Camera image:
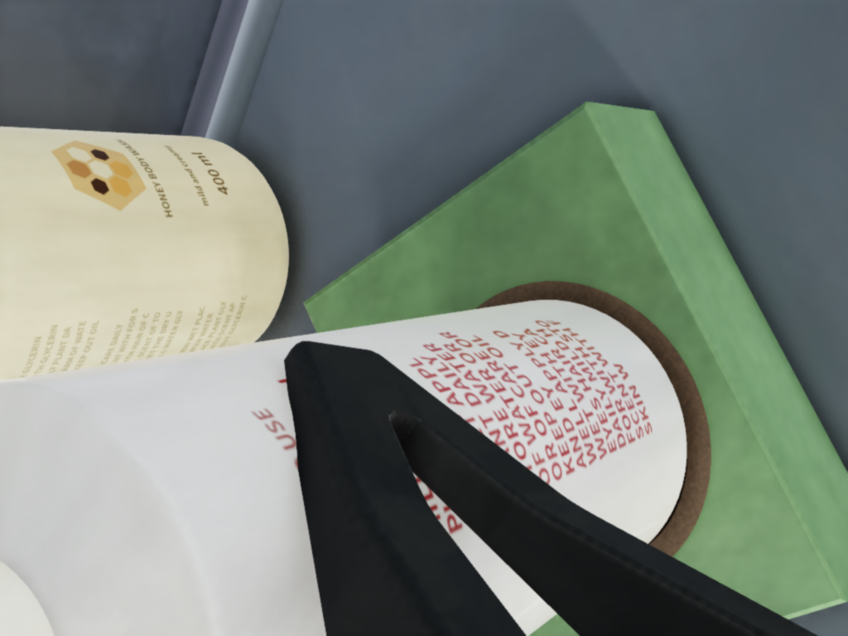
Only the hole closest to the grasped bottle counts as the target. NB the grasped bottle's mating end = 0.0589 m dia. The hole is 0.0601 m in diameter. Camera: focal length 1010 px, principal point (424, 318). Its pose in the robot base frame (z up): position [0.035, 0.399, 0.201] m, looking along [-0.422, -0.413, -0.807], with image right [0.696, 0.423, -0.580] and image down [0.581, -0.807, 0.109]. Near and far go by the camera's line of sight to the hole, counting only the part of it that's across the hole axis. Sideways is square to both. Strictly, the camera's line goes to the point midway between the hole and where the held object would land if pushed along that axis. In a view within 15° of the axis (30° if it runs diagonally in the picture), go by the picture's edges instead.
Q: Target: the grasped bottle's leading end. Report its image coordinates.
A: (556, 434)
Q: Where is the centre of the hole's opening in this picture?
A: (557, 437)
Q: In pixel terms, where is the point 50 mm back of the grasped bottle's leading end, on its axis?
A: (433, 486)
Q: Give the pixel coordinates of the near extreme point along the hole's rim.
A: (672, 388)
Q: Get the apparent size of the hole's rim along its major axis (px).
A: 274 px
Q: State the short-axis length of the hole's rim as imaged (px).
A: 232 px
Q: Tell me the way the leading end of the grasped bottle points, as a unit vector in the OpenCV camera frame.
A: [0.54, -0.08, 0.84]
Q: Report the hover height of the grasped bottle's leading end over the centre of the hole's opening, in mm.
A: 5.7 mm
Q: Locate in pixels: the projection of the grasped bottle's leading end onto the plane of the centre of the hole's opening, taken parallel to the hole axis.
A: (568, 429)
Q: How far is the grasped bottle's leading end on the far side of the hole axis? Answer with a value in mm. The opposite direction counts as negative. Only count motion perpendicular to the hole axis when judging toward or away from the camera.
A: -3.4
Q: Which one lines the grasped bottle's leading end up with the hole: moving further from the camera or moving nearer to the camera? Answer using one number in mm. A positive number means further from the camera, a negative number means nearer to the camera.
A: 3.4
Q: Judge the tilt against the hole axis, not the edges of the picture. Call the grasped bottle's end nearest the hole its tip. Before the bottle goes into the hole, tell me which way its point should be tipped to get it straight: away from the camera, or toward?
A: Toward
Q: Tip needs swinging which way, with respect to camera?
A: Toward the camera.
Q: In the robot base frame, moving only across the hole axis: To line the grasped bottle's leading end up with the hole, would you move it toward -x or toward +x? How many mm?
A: -x, 1.2 mm
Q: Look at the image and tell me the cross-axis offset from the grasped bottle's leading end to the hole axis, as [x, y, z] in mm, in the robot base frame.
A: [-1.2, -3.3, 0.0]
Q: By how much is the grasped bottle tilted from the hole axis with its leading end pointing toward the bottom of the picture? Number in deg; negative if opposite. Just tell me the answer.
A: 0
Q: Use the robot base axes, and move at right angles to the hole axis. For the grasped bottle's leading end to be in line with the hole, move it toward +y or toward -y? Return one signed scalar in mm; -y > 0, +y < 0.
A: 3.3
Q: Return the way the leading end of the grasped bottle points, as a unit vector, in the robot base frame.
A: [-0.03, -0.05, -1.00]
